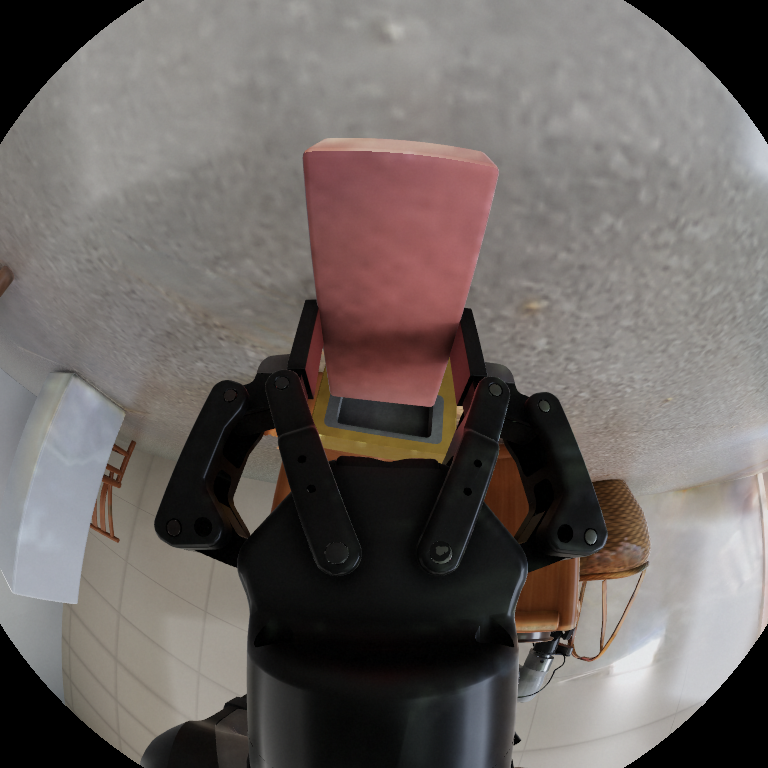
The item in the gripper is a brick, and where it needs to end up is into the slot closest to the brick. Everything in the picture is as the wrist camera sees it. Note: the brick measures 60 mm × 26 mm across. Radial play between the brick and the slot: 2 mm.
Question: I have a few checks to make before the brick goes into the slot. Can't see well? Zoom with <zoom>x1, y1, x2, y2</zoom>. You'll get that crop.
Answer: <zoom>80, 90, 530, 540</zoom>
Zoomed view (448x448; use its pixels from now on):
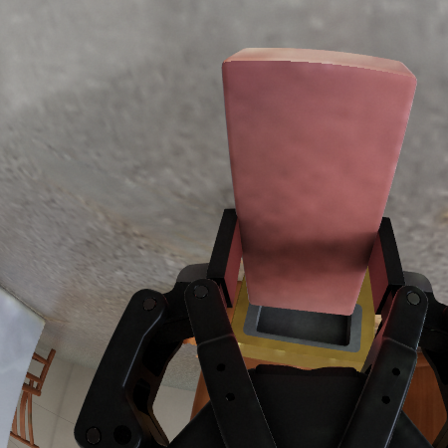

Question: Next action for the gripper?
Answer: Swing the brick's tail end 5° to the right and 6° nearer to the camera, pivoting on its leading end. Move the brick 5 mm to the right. Then guide it straight in.

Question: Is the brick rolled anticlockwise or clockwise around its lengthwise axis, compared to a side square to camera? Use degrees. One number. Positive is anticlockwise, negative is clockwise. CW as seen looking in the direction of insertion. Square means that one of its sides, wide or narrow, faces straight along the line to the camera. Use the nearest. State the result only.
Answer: -2
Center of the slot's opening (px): (304, 319)
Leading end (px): (302, 294)
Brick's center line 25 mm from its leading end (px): (304, 265)
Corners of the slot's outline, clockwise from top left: (262, 292), (352, 307), (349, 346), (254, 331)
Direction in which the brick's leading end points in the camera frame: [-0.05, 0.59, 0.80]
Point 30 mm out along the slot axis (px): (310, 297)
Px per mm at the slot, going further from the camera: 1.3
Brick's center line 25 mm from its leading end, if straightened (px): (307, 270)
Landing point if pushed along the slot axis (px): (297, 316)
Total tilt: 7°
